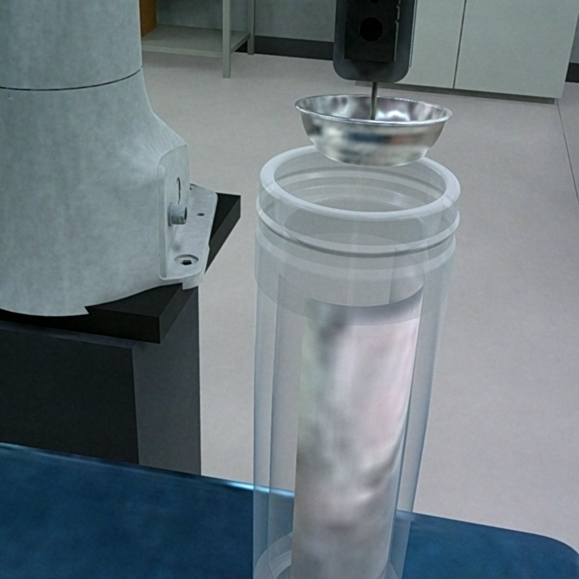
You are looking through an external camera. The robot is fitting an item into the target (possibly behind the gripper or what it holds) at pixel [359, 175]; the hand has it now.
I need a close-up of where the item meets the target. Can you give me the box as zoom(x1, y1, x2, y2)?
zoom(220, 0, 560, 340)
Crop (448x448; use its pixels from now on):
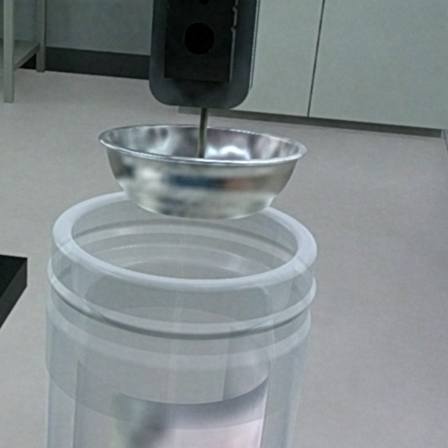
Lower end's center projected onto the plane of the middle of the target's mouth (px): (194,229)
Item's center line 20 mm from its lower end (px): (204,118)
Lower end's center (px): (196,205)
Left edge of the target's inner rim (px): (70,223)
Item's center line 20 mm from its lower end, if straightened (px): (204,120)
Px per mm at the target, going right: 4.3
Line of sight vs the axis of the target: 68.8°
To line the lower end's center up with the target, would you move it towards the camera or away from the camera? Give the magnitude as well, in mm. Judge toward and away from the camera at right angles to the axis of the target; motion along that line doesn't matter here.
Towards, 2.1 mm
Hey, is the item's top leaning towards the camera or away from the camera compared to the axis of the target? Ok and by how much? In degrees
Away, 7.3°
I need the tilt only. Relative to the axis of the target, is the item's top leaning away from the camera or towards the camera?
Away
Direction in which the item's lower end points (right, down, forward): [-0.05, 0.93, 0.37]
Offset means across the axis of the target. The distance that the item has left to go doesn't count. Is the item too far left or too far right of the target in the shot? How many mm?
Right, 2.4 mm
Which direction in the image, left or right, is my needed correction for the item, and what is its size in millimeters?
Left, 2.4 mm
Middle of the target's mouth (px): (184,231)
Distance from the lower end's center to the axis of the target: 3.2 mm
